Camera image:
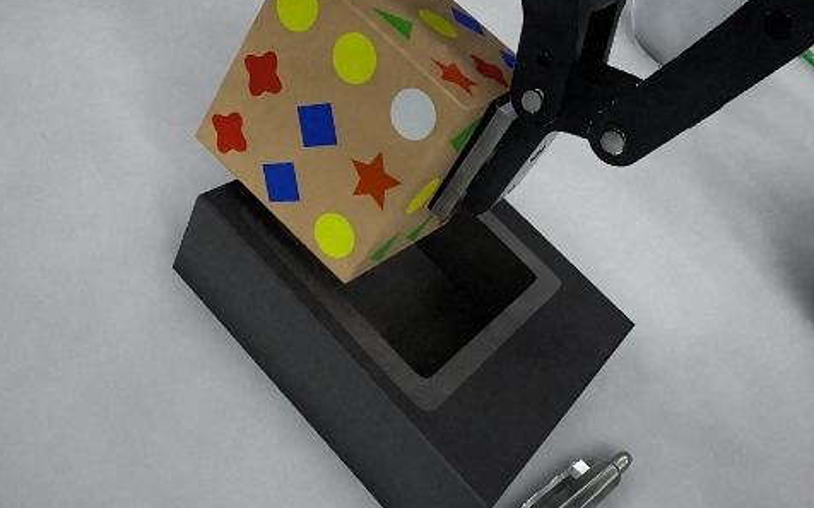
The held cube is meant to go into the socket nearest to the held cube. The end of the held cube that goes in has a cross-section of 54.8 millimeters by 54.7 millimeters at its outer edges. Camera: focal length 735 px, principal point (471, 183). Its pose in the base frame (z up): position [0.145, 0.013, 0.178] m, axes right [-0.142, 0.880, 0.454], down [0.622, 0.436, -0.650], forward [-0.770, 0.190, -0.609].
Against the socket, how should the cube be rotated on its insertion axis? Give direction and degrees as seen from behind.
Clockwise 2°
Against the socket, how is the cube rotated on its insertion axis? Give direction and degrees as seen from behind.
Anticlockwise 2°
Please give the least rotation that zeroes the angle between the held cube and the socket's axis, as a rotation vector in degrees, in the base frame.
[6, 11, 0]
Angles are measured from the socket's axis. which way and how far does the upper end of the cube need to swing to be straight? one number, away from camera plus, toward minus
-12°
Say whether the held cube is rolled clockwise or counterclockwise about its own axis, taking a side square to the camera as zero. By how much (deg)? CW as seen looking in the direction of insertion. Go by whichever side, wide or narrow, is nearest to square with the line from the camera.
21 degrees clockwise
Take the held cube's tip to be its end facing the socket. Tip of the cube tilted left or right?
Left
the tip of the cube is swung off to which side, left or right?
left
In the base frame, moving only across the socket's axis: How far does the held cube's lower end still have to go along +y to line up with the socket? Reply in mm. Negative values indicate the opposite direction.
29
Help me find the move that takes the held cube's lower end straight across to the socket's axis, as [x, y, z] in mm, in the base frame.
[2.6, 29.1, 0.0]
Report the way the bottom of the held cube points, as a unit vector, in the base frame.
[0.20, -0.10, -0.98]
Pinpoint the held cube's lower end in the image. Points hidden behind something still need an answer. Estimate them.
(329, 186)
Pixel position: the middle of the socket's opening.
(414, 249)
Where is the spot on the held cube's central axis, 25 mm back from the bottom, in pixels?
(375, 117)
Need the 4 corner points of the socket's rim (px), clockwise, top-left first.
(268, 215), (407, 148), (539, 277), (424, 382)
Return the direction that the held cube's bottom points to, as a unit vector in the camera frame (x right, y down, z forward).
[-0.56, 0.71, 0.43]
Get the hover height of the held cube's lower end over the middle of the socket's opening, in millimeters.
5
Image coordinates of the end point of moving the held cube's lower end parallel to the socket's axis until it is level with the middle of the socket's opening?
(322, 198)
